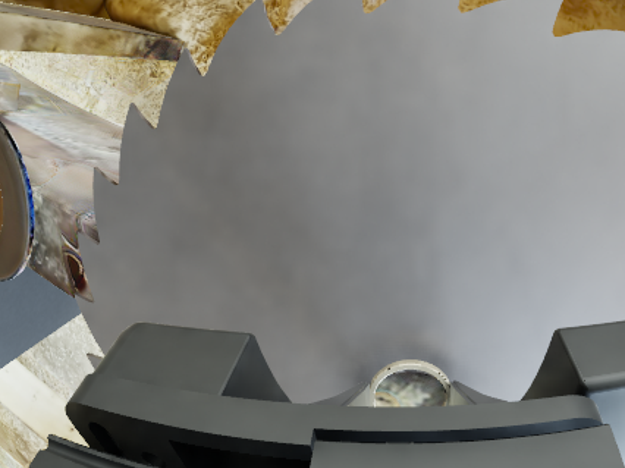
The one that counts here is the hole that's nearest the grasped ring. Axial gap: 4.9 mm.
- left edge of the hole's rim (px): [370, 400]
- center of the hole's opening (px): [410, 402]

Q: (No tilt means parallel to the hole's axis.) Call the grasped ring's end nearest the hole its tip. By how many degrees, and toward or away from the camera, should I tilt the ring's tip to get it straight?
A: 5 degrees, toward the camera.

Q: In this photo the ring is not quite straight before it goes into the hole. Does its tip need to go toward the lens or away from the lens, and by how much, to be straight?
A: Toward the lens, 5°

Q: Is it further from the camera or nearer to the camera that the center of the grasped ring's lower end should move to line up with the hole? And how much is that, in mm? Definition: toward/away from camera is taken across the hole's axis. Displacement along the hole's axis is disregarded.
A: further, 8 mm

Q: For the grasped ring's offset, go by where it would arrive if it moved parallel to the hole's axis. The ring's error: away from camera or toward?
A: Toward the camera.

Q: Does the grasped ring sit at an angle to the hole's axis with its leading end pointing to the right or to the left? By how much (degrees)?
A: left, 2 deg
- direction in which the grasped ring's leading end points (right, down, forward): [0.07, -0.07, 0.99]
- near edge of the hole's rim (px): [412, 371]
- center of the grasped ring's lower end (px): [410, 394]
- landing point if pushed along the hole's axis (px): [410, 386]
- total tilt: 6 deg
